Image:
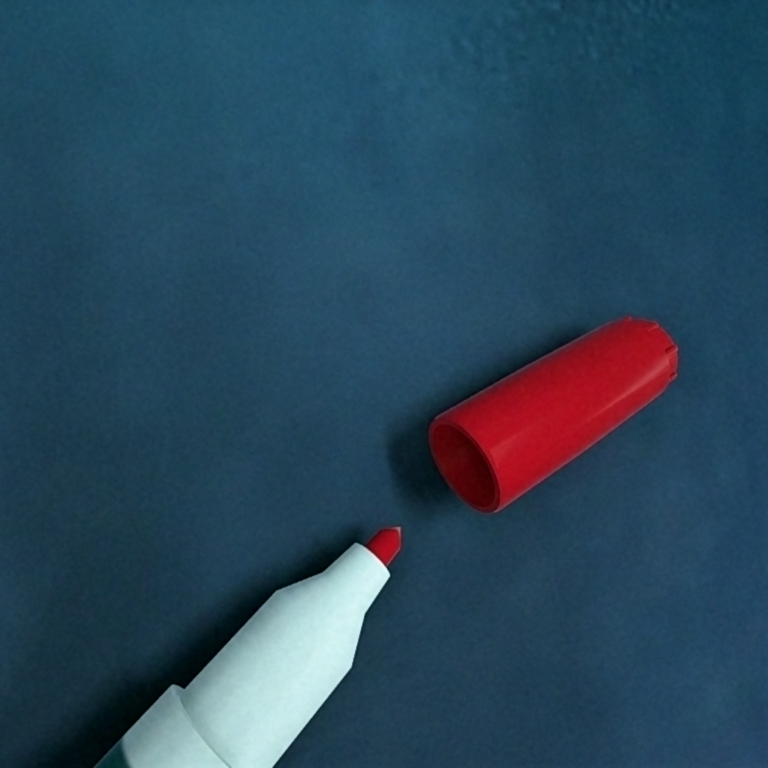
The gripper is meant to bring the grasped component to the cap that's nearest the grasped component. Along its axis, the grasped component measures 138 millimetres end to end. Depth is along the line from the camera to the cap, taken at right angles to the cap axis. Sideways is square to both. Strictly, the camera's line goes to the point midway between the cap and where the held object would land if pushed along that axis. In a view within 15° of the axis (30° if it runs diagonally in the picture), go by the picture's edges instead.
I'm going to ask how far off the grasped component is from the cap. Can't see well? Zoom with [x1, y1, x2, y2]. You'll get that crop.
[120, 230, 550, 660]
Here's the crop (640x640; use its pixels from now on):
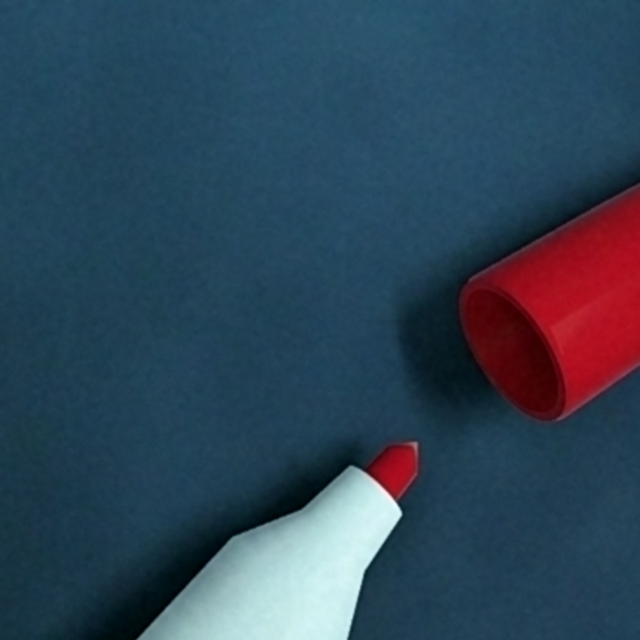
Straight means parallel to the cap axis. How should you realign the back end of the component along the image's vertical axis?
Tilt it up
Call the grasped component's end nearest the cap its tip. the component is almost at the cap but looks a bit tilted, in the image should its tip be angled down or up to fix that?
its tip should be angled down.
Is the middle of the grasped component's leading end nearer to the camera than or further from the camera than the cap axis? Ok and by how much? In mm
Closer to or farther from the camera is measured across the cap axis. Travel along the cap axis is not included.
4 mm further
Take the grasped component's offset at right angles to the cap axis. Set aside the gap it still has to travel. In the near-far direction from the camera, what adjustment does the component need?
Move it nearer the camera.
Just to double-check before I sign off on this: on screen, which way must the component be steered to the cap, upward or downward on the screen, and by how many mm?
Upward, 3 mm
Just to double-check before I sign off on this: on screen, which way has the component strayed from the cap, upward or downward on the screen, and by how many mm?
Downward, 3 mm
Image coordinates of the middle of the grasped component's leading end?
[417, 441]
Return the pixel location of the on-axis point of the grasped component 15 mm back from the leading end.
[314, 561]
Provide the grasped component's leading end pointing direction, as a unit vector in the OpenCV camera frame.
[0.65, -0.62, 0.44]
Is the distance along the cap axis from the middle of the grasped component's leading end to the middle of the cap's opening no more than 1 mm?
No
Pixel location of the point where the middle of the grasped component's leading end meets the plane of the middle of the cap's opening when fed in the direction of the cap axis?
[510, 381]
